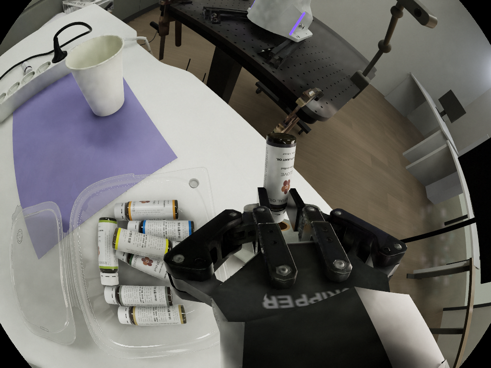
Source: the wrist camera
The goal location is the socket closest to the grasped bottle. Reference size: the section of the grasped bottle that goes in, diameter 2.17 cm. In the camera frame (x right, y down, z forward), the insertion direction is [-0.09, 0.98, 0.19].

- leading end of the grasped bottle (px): (273, 216)
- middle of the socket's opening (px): (275, 224)
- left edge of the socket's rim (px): (263, 223)
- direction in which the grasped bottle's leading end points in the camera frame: [-0.02, 0.88, 0.47]
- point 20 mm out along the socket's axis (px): (278, 205)
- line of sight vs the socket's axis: 68°
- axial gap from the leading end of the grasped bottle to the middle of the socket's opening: 10.1 mm
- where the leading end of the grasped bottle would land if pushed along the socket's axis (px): (271, 226)
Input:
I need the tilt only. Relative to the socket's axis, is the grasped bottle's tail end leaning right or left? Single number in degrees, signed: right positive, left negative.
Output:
-1
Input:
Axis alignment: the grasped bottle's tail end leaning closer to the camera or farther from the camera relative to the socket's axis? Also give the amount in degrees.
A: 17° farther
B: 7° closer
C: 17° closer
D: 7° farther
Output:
C
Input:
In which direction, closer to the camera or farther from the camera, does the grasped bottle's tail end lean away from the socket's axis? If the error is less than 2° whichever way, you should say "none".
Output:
closer
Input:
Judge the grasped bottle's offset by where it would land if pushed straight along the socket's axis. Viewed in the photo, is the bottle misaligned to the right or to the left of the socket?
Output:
Left
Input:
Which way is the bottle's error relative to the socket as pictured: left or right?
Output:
Left
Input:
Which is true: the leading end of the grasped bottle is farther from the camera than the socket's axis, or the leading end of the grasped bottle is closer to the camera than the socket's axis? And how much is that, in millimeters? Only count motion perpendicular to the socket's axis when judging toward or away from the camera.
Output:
Hard to tell from this view: probably between 11.0 mm closer and 1.0 mm farther. A closer look or another angle would help.
